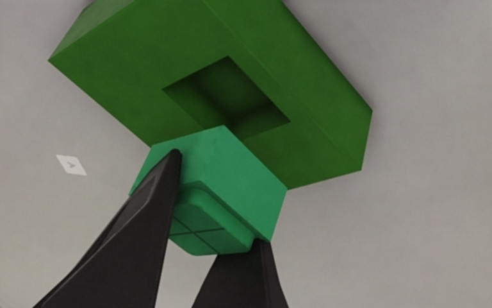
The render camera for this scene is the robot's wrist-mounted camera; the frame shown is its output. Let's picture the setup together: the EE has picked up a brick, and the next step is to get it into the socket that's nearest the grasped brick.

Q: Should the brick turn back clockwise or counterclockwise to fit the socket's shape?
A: counterclockwise
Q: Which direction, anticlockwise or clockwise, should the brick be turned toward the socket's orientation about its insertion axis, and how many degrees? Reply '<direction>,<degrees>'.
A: anticlockwise,3
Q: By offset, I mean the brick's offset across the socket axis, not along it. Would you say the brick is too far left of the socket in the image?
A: No
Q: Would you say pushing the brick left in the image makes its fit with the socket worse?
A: No
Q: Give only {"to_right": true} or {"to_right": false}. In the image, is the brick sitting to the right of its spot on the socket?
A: {"to_right": true}
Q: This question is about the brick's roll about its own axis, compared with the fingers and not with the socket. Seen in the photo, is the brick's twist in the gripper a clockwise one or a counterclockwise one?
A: It's a clockwise twist.
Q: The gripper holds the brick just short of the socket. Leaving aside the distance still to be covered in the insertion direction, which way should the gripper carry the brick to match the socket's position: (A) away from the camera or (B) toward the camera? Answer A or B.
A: A
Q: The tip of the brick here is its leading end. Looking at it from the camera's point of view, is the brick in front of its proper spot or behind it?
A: front
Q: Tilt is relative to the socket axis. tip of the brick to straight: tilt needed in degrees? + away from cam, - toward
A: +4°
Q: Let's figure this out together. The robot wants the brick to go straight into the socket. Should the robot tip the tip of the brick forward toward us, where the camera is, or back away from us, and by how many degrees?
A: Back away from us, 4 degrees.
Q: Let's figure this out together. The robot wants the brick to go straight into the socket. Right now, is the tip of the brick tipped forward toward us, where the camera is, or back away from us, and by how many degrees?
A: Forward toward us, 4 degrees.
